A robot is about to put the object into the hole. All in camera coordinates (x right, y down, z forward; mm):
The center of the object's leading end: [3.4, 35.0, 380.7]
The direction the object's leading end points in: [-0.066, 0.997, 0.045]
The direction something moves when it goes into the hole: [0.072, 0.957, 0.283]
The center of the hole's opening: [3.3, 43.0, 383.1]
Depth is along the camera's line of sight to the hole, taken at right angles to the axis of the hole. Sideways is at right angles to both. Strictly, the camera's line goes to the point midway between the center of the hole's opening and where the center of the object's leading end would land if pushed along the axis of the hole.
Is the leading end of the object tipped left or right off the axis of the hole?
Left

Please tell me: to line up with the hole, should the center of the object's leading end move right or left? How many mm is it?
1 mm left

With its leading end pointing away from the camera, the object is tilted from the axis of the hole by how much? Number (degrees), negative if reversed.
-14
